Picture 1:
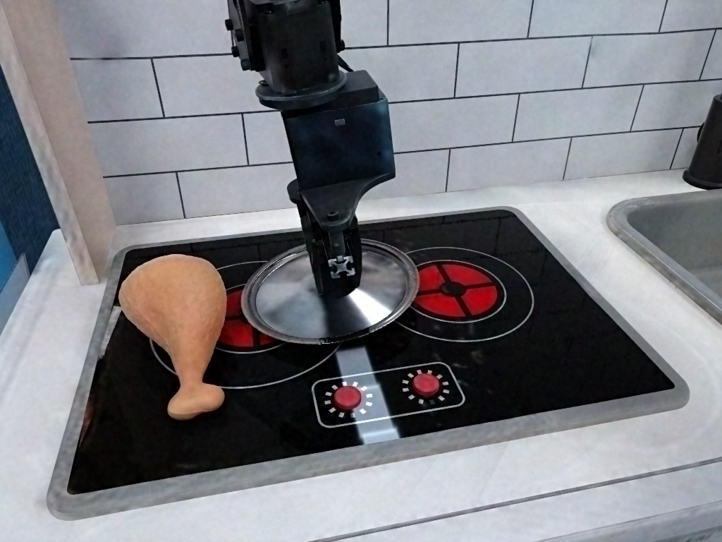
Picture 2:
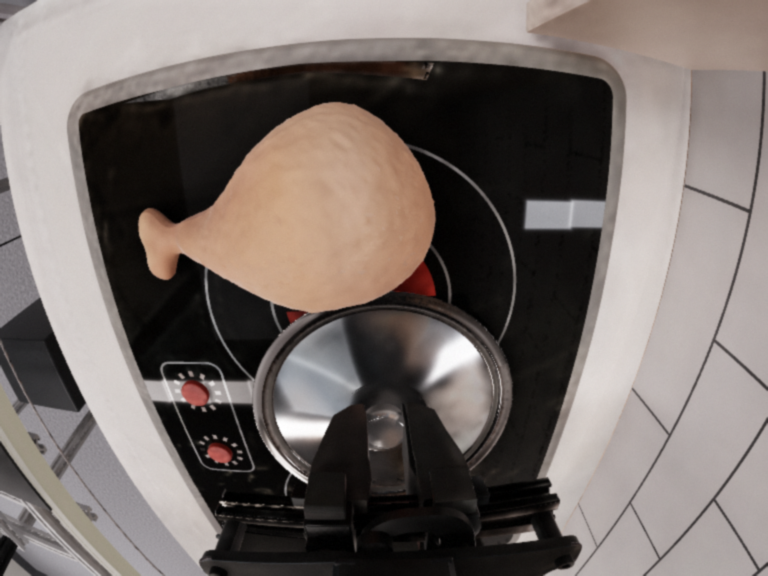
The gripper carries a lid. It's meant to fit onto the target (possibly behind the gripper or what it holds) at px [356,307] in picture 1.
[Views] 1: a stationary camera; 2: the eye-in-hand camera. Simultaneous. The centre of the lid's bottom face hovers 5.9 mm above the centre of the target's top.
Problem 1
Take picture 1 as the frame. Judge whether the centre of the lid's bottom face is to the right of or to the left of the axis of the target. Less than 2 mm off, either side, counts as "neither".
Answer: left
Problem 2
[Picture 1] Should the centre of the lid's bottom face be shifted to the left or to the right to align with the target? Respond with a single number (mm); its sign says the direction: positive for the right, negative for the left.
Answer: 14.2
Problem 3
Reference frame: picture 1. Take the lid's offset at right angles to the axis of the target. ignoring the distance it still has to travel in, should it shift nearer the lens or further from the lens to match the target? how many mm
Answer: nearer the lens, 9.7 mm
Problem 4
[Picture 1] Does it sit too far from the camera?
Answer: Yes.
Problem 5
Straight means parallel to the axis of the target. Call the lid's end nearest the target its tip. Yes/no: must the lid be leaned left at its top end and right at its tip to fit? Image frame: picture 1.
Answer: no
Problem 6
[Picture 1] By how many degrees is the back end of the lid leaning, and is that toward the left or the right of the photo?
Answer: 6°, toward the left.
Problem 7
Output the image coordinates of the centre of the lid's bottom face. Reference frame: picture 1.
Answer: [330, 289]
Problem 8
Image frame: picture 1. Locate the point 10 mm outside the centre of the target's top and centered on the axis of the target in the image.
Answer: [356, 292]
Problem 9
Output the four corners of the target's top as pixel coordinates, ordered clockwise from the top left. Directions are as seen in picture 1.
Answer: [126, 249], [509, 207], [679, 389], [62, 498]
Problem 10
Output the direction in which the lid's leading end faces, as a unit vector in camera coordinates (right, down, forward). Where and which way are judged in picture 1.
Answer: [0.11, 0.82, 0.56]
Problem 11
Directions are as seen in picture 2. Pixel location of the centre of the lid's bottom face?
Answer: [384, 411]
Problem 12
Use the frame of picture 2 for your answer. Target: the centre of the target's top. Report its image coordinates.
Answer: [355, 424]
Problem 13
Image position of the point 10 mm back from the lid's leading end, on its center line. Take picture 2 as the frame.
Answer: [385, 427]
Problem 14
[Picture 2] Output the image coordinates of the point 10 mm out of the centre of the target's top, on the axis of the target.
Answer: [354, 441]
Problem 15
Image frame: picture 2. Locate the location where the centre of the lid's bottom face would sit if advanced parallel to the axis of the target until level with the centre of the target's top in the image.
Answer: [383, 401]
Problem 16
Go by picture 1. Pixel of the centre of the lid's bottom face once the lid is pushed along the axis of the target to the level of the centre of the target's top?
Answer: [331, 297]
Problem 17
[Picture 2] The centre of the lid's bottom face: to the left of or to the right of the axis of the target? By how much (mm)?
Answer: right, 11.4 mm
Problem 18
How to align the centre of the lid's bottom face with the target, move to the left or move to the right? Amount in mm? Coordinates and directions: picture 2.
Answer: left, 11.4 mm
